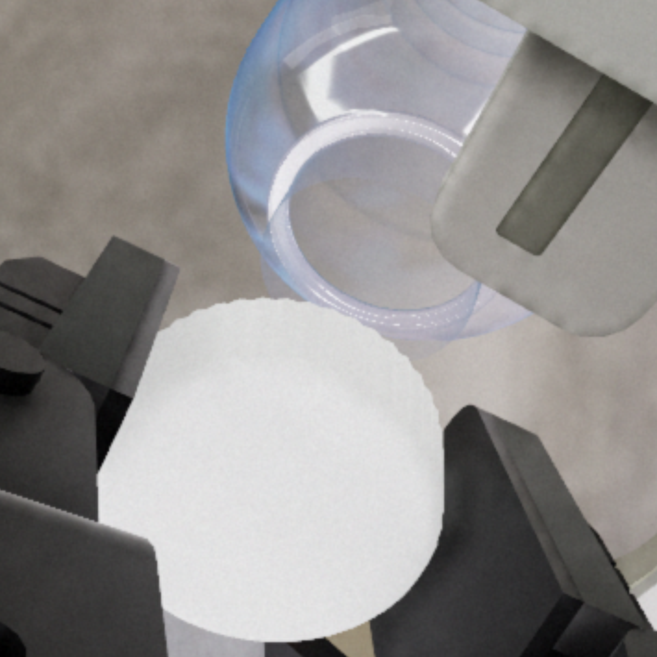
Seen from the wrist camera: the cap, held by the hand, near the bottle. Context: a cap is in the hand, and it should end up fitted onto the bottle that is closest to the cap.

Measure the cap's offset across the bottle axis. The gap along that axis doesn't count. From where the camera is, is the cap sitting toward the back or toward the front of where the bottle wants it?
front
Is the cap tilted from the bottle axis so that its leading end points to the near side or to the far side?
far side
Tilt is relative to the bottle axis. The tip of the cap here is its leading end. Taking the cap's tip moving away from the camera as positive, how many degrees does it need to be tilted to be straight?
-14°
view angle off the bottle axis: 35 degrees
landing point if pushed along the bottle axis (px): [380, 218]
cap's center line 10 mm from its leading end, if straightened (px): [238, 521]
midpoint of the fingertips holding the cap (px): [278, 449]
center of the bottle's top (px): [386, 231]
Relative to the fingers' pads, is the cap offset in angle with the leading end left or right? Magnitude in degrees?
0 degrees
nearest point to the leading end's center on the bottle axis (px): [281, 461]
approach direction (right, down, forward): [0.33, -0.65, 0.69]
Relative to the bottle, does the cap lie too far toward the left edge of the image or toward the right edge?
It lies too far toward the left edge.
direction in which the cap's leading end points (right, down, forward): [0.12, -0.53, 0.84]
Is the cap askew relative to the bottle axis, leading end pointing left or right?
left
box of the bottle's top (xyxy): [266, 112, 516, 334]
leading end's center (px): [273, 446]
